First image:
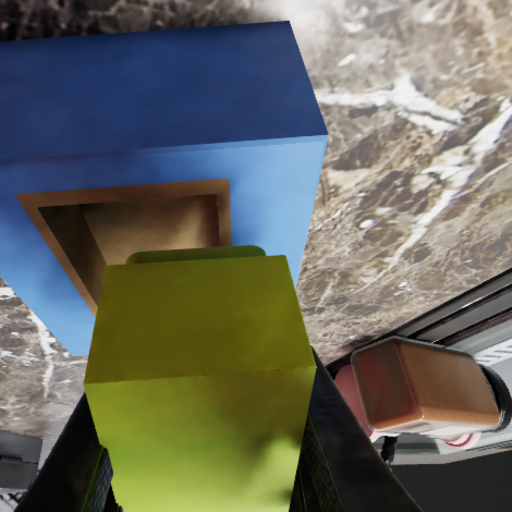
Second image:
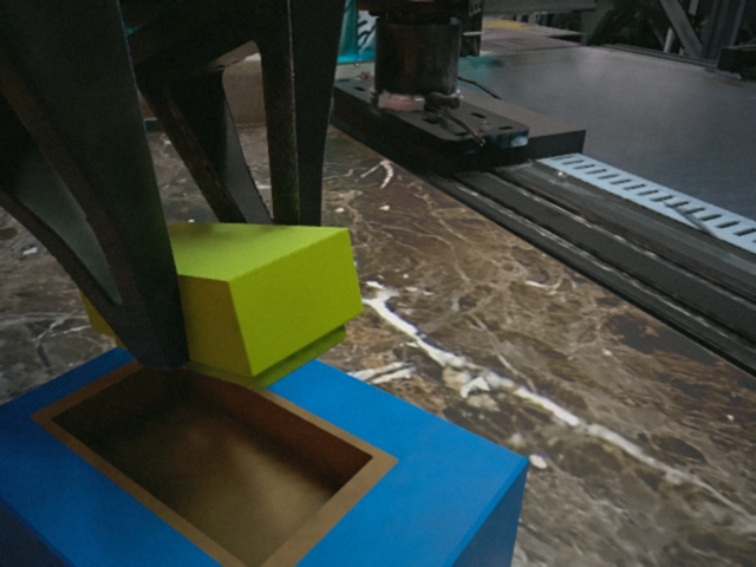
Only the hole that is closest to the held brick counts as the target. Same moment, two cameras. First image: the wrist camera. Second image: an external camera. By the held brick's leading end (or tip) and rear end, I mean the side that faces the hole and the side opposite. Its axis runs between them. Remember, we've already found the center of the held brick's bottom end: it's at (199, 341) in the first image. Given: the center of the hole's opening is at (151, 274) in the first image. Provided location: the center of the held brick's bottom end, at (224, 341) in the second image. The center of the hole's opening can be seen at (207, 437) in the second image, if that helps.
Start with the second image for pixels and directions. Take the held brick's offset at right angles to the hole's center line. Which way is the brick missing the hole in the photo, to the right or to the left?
It's missing it to the right.
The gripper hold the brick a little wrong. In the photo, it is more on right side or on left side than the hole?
Right side
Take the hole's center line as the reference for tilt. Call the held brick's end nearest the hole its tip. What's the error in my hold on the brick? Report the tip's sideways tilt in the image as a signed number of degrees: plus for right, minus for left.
7.5°
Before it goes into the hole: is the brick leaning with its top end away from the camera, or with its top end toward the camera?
away
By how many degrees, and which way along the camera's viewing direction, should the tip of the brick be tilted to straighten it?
12.5° away from the camera
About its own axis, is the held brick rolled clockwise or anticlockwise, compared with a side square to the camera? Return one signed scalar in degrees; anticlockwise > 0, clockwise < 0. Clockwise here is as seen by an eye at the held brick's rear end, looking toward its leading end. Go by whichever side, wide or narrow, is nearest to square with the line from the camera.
31.2
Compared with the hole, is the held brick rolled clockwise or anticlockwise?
clockwise
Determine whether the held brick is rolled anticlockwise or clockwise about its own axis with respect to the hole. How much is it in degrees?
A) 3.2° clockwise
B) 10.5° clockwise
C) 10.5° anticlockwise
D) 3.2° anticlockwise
A
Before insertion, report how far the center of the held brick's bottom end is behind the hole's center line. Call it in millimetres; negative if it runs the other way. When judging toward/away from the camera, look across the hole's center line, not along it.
11.2
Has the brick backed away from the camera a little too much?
Yes
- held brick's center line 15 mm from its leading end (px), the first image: (202, 420)
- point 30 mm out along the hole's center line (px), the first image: (144, 419)
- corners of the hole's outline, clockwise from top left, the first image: (36, 207), (216, 193), (225, 317), (109, 326)
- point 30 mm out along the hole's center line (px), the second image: (190, 326)
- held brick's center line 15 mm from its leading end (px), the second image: (208, 281)
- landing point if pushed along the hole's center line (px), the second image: (231, 401)
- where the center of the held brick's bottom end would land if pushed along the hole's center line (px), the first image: (197, 261)
